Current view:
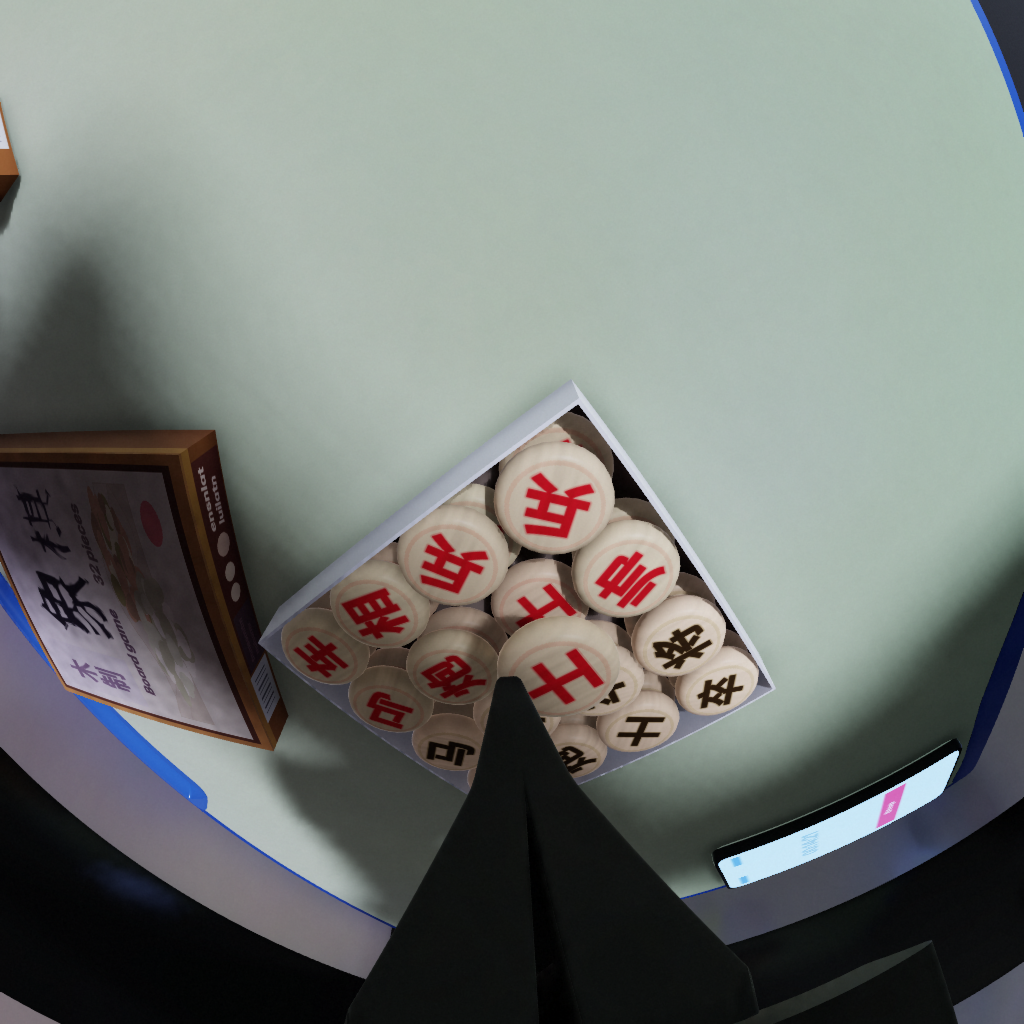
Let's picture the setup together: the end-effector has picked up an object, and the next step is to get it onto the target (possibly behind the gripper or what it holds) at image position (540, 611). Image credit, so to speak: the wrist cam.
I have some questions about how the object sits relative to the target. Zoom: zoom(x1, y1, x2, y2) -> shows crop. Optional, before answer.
zoom(370, 470, 660, 760)
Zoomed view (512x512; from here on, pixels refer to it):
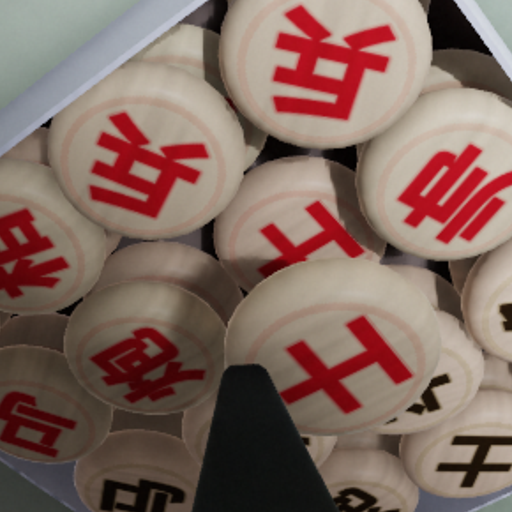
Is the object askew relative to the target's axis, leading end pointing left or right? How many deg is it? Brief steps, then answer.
Leading end at (330, 329)
10 mm back along its center line: (336, 384)
If it were straight, that would be at (334, 387)
The difference has a component of 1.8 px right
At about 8.46 px/mm, that's 1.8 / 8.46 = 0.2 mm
Its rear end leans asin(0.2 / 10) = 1° that way, so its leading end points left
Final answer: 1 degree left
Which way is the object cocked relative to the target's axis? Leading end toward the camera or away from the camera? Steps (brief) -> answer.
If it were straight, the object would be seen about 44° from end-on
It's seen about 41° from end-on
Its rear end leans 44 - 41 = 3° toward the camera, so its leading end points away from the camera
Final answer: Away
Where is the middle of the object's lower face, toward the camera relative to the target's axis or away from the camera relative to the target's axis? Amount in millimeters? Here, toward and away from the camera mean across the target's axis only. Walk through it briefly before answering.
Leading end at (330, 329), target at (301, 250)
Gap along the axis ≈ 22.4 mm
Pushed straight on, it lands at (322, 223)
Its miss has a component of 25.1 px toward the camera
Scale that way ≈ 5.26 px/mm
Offset = 25.1 / 5.26 = 4.8 mm
Final answer: 4.8 mm toward
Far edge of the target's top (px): (305, 310)
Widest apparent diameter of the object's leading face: 198 px
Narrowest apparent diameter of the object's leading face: 147 px
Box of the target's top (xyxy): [218, 182, 384, 310]
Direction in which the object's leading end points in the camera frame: [0.00, -0.42, 0.91]
